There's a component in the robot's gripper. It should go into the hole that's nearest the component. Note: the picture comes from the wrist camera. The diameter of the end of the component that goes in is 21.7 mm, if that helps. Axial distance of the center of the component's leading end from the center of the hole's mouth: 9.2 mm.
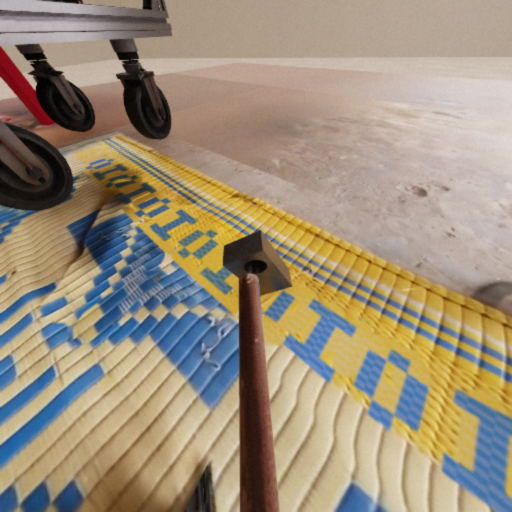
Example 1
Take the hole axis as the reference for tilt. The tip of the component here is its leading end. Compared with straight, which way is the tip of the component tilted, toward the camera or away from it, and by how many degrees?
Away from the camera, 2°
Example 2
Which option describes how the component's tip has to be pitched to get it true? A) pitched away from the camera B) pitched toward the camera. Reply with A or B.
B
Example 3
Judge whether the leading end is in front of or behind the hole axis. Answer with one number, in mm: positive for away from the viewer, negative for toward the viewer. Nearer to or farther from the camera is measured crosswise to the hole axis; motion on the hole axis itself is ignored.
8
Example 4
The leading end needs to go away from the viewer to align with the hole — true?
No
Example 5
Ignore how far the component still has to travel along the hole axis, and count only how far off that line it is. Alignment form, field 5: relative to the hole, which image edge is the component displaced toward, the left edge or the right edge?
Left edge
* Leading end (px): [248, 278]
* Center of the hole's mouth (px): [255, 267]
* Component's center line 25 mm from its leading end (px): [249, 300]
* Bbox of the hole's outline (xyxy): [243, 260, 267, 273]
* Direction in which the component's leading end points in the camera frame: [-0.07, -0.77, 0.64]
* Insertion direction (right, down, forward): [-0.06, -0.79, 0.62]
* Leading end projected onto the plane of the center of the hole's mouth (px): [248, 271]
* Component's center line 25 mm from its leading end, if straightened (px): [249, 300]
